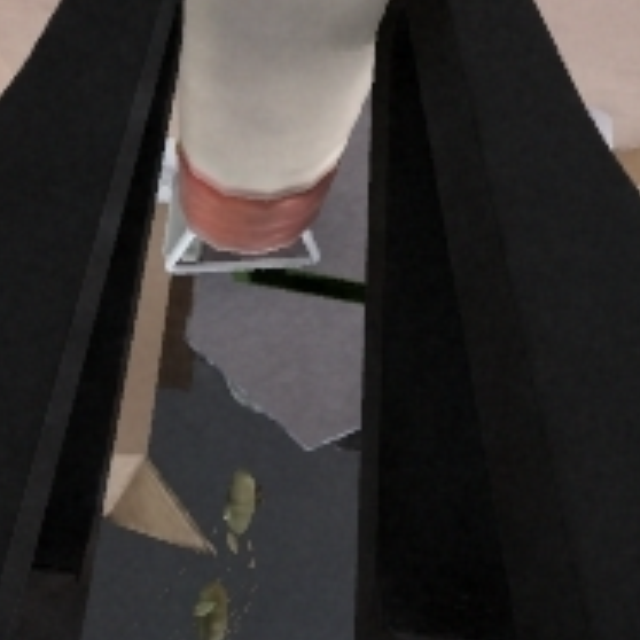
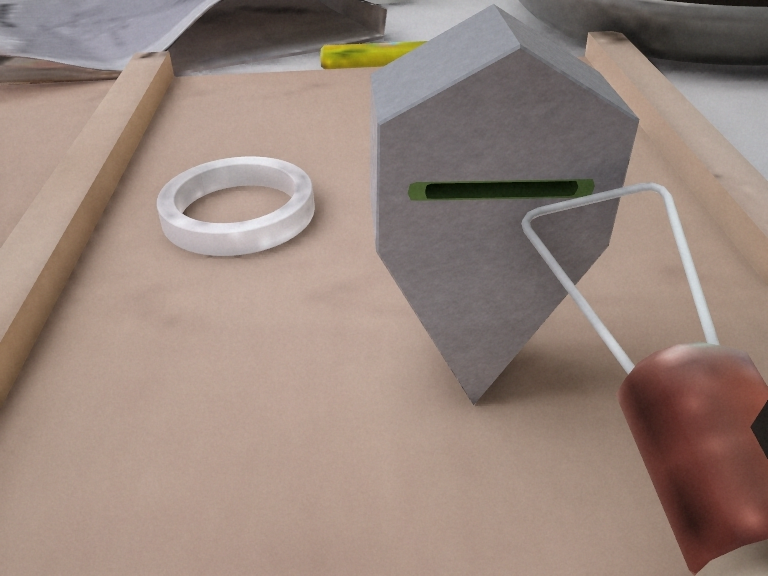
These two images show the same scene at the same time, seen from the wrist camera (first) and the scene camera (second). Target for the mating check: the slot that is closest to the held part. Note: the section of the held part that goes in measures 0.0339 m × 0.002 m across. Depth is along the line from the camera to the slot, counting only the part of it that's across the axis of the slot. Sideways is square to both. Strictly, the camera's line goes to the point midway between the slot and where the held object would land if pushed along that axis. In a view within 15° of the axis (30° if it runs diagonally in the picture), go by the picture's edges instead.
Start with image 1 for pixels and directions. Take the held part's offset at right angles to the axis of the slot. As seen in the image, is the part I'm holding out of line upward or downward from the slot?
upward
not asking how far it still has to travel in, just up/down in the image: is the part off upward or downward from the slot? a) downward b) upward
b
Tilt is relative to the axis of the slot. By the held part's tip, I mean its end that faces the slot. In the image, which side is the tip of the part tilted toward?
Right
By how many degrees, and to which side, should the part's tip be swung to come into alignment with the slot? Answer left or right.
2 degrees, left
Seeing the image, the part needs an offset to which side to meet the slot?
The right
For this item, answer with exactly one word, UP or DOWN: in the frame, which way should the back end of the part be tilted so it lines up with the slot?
DOWN
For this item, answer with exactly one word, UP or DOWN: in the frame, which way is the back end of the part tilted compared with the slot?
UP
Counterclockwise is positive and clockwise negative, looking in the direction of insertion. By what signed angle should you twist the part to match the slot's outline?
-13°
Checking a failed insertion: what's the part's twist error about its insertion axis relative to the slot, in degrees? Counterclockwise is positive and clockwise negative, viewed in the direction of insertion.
13°
